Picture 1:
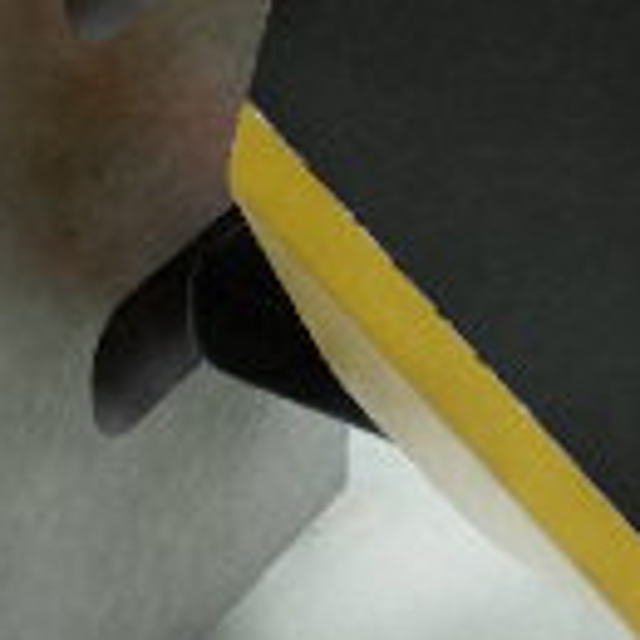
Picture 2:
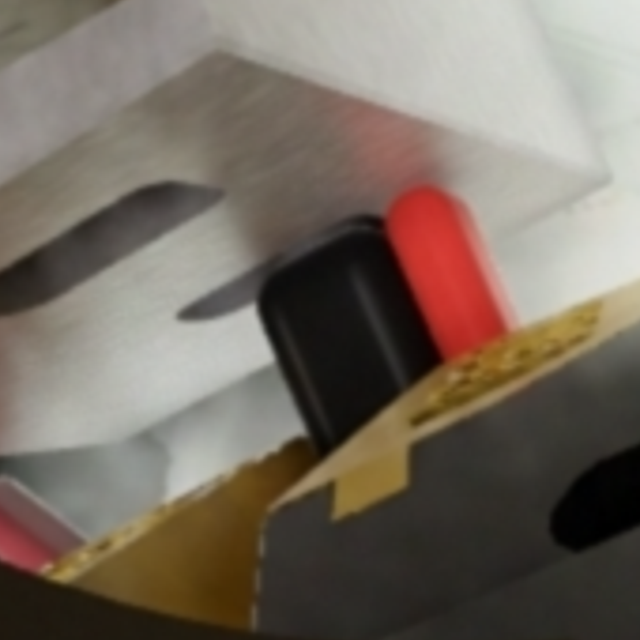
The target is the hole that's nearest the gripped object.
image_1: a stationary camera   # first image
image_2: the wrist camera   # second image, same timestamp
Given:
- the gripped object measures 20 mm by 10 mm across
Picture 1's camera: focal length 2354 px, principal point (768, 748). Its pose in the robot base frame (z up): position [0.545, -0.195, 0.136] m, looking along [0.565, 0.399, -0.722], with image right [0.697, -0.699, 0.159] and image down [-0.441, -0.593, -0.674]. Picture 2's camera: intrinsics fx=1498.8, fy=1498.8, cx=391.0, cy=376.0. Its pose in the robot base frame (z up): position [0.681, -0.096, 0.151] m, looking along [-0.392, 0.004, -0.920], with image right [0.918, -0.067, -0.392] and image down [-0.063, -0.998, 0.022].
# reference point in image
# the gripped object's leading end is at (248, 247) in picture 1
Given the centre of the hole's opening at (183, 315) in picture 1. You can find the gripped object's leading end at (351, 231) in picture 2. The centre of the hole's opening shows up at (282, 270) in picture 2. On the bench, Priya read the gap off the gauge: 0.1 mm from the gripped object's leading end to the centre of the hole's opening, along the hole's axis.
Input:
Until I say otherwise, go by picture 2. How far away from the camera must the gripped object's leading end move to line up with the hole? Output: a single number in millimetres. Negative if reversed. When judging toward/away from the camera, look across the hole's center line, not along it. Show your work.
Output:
Picture 2: leading end at (351, 231), hole at (282, 270)
Picture 1: leading end at (248, 247), hole at (183, 315)
Let g be the gap along the axis, d the offset away from picture 2's camera, and s the offset to the right in picture 2
s ≈ 6.8 mm
In picture 2 it looks -0.9 mm out along the axis: 0.97 g + 0.24 d - 0.01 s = -0.9
In picture 1 it looks -6.1 mm across the axis (down is positive): 0.94 d - 0.35 s = -6.1
Solving: g = 0.1 mm, d = -4.0 mm
So: 4.0
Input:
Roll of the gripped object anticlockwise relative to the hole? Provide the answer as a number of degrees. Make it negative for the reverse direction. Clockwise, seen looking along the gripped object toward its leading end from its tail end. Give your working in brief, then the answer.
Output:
Across its leading end, its midline runs from (260, 280) to (446, 180)
Matched to the hole, that would run from (263, 280) to (443, 179)
So it's rolled about 4° clockwise
So: -4
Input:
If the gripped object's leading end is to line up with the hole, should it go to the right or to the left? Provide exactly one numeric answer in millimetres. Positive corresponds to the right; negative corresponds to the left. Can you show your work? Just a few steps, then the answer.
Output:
Leading end at (351, 231), hole at (282, 270)
Gap along the axis ≈ 0.1 mm
Pushed straight in, it lands at (350, 229)
Its miss has a component of 78.4 px to the right
Scale that way ≈ 11.53 px/mm
Offset = 78.4 / 11.53 = 6.8 mm
So: -6.8
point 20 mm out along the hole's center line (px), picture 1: (441, 424)
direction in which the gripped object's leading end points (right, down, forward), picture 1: [-0.91, -0.39, 0.17]
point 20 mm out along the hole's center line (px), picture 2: (370, 479)
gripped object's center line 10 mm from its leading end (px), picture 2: (397, 336)
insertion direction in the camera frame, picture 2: [-0.39, -0.91, 0.14]
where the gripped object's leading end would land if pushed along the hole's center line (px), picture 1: (246, 246)
